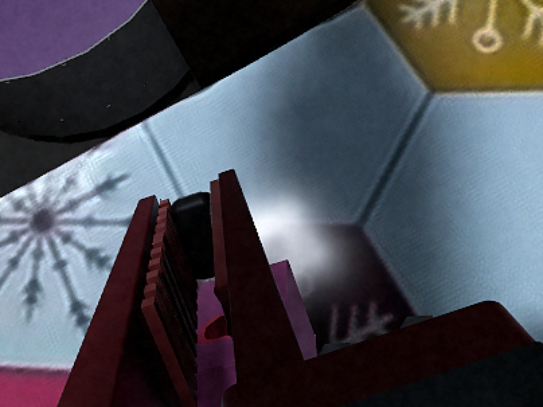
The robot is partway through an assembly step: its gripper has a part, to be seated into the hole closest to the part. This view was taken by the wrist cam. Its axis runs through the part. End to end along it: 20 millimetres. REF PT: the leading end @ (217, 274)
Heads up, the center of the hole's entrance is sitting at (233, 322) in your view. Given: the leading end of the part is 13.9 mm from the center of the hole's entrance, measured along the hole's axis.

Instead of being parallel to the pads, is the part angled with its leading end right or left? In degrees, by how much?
0°
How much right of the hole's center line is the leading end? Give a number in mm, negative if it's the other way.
0.2
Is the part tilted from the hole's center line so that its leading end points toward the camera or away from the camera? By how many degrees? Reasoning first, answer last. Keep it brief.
Leading end at (217, 274)
10 mm back along its center line: (202, 235)
If it were straight, that would be at (202, 233)
The difference has a component of 1.5 px toward the camera
At about 1.18 px/mm, that's 1.5 / 1.18 = 1.3 mm
Its rear end leans asin(1.3 / 10) = 7° that way, so its leading end points away from the camera
So: 7° away
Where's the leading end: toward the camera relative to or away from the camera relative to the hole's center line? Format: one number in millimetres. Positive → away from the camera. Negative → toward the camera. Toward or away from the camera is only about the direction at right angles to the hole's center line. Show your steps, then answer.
Leading end at (217, 274), hole at (233, 322)
Gap along the axis ≈ 13.9 mm
Pushed straight in, it lands at (237, 329)
Its miss has a component of 8.0 px toward the camera
Scale that way ≈ 1.9 px/mm
Offset = 8.0 / 1.9 = 4.2 mm
So: -4.2
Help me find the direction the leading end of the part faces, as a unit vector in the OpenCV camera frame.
[0.31, 0.93, 0.20]
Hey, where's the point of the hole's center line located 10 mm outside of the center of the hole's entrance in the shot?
(219, 283)
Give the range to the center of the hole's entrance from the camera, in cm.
13.8 cm
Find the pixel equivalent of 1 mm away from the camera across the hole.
1.8
